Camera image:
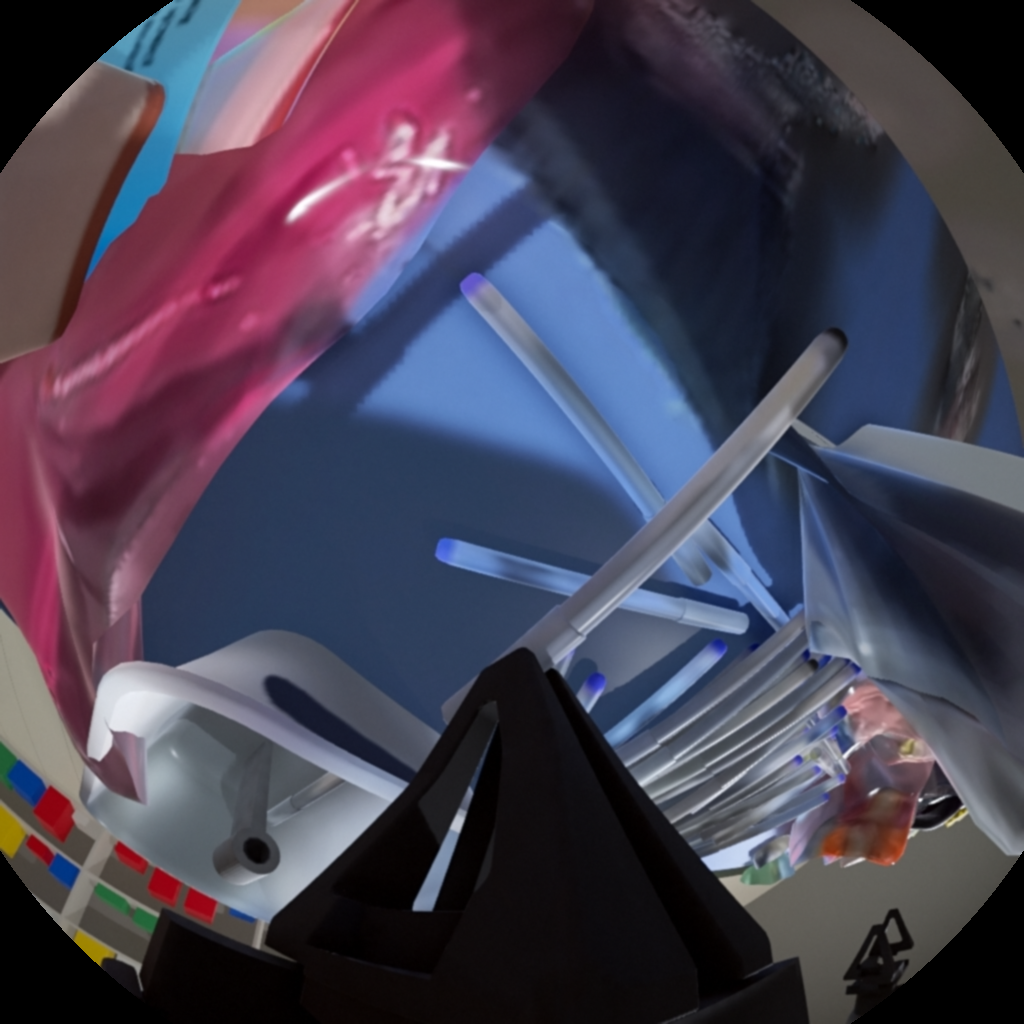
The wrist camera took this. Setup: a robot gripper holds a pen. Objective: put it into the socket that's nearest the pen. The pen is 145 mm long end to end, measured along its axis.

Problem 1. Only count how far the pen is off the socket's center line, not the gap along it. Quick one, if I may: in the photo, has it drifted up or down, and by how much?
Up, 5 mm
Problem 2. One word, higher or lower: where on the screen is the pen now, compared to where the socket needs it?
higher
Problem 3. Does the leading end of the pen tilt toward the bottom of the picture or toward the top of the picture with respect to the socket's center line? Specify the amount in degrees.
0°
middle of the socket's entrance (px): [257, 850]
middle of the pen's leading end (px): [452, 720]
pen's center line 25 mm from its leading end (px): [519, 666]
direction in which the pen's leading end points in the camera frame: [-0.70, 0.70, 0.14]
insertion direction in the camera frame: [-0.71, 0.69, 0.14]
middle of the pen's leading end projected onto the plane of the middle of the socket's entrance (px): [264, 846]
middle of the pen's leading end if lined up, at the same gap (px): [443, 726]
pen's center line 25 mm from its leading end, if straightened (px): [520, 666]
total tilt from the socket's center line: 0°
